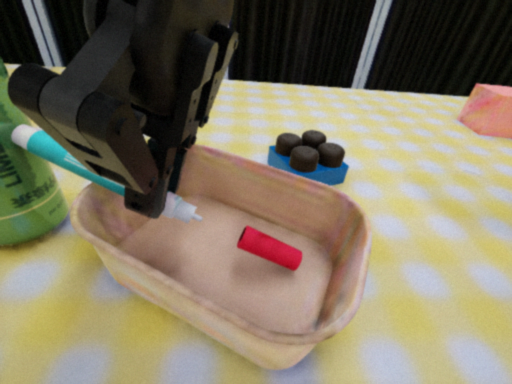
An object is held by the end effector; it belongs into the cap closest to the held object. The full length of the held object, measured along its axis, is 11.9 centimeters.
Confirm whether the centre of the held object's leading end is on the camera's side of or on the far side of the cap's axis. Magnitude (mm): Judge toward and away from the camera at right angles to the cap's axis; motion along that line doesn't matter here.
Unclear from this view: somewhere between 3.0 mm to the camera's side and 18.0 mm to the far side. I'd look again from closer, or from another side.
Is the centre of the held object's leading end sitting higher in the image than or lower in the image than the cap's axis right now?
Lower
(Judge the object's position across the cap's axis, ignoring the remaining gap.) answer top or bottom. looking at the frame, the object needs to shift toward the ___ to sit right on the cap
top
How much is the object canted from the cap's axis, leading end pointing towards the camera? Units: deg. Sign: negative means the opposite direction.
-2
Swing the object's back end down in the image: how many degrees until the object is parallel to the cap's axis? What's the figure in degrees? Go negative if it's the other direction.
1
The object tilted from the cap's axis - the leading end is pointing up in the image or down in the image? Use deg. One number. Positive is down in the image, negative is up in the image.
1
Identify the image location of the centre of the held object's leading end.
(202, 220)
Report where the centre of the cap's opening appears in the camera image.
(241, 236)
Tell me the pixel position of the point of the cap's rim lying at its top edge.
(246, 226)
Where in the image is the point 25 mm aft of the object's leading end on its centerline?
(167, 203)
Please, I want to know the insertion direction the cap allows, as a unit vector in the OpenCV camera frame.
[0.90, 0.43, 0.11]
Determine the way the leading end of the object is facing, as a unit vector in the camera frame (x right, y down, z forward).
[0.88, 0.45, 0.14]
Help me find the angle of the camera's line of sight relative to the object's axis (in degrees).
90
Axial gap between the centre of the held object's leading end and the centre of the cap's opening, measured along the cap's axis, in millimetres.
28.2 mm
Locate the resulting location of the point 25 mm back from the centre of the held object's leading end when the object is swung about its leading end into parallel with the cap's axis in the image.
(167, 204)
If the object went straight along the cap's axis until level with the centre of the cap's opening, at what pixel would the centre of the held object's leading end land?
(240, 237)
